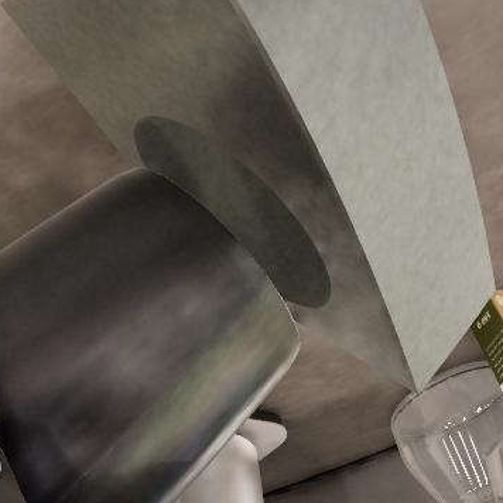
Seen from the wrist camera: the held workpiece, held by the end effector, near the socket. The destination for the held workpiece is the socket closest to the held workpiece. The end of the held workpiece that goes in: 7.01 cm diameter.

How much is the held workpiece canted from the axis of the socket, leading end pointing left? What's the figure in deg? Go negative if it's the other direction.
-4

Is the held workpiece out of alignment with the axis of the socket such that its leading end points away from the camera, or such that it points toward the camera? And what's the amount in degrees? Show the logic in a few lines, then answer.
If it were straight, the held workpiece would be seen about 76° from end-on
It's seen about 77° from end-on
Its tail end leans 77 - 76 = 1° away from the camera, so its leading end points toward the camera
Final answer: Toward, 1°

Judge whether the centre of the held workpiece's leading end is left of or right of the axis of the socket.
Right

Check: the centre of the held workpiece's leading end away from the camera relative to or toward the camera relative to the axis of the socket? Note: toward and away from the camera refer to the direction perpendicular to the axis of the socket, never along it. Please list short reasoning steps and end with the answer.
Leading end at (213, 262), socket at (228, 216)
Gap along the axis ≈ 18.0 mm
Pushed straight in, it lands at (261, 211)
Its miss has a component of 26.8 px toward the camera
Scale that way ≈ 1.2 px/mm
Offset = 26.8 / 1.2 = 22.3 mm
Final answer: Toward

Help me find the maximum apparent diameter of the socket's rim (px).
262 px

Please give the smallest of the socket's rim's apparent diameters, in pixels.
81 px

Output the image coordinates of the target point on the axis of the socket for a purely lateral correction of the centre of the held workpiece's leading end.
(185, 260)

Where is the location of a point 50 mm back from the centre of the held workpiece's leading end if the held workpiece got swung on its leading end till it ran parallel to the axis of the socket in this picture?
(68, 413)
